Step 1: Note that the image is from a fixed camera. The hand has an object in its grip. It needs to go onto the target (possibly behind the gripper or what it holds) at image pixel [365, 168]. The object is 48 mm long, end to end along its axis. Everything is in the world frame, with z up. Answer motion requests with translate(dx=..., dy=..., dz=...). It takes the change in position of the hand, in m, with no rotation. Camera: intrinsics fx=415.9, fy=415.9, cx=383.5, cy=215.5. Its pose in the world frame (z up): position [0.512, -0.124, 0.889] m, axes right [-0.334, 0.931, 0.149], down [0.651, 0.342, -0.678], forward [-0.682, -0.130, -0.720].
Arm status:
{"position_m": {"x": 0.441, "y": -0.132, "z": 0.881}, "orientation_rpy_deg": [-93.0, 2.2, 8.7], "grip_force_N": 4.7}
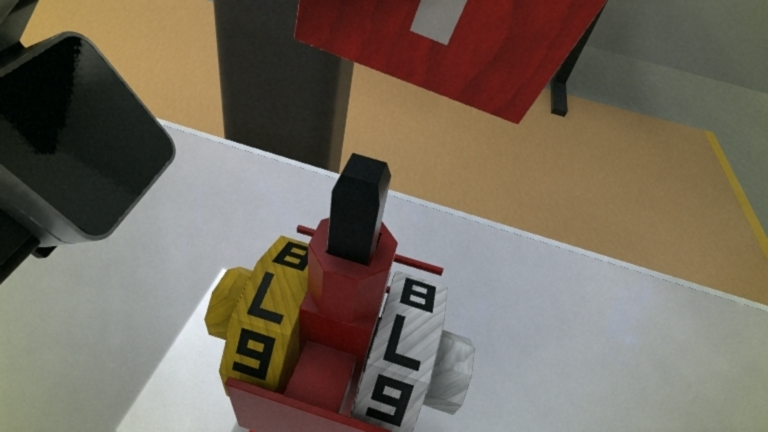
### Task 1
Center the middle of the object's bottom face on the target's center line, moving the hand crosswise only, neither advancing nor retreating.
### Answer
translate(dx=-0.001, dy=-0.007, dz=0.000)
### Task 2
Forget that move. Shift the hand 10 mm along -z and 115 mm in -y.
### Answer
translate(dx=0.000, dy=-0.115, dz=-0.010)
